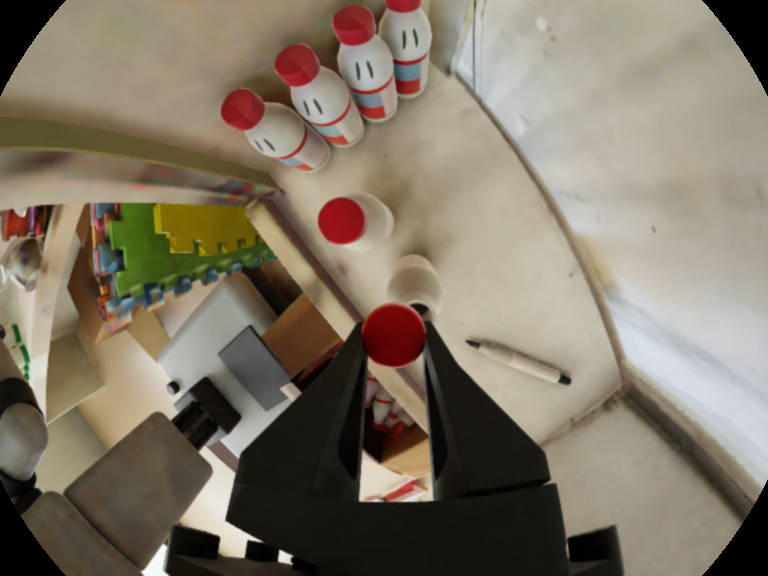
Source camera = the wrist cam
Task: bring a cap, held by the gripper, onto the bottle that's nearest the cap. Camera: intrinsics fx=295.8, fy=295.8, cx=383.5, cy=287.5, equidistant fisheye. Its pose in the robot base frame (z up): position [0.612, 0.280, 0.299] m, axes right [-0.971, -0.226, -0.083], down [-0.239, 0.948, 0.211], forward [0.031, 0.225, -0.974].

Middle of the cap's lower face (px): [394, 331]
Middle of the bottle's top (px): [416, 318]
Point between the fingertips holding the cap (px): [394, 330]
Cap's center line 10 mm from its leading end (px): [393, 335]
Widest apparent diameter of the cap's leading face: 60 px
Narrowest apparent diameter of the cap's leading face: 59 px
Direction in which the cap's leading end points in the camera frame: [0.05, 0.01, 1.00]
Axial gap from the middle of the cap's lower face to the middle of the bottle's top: 33.1 mm
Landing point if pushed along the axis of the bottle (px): [397, 309]
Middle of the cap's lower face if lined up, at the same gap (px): [418, 343]
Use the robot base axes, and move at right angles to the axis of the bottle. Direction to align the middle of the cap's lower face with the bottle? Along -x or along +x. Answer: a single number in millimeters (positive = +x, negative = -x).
-11.2
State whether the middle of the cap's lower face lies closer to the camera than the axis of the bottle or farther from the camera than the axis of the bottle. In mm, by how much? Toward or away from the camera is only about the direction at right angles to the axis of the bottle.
4.9 mm closer
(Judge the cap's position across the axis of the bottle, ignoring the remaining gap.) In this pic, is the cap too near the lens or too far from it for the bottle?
Too near
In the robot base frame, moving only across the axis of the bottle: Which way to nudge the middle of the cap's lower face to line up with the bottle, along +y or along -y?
+y
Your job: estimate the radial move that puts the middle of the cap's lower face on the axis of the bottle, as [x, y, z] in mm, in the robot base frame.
[-11.2, 2.5, 0.0]
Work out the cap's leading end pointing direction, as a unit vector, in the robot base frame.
[-0.02, 0.22, -0.98]
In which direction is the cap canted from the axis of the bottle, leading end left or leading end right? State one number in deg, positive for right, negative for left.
-2
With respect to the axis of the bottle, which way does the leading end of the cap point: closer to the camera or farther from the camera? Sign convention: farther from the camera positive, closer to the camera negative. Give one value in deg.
13
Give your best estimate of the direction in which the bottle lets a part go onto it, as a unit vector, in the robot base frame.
[0.00, 0.00, -1.00]
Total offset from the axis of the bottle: 11.4 mm
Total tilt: 13°
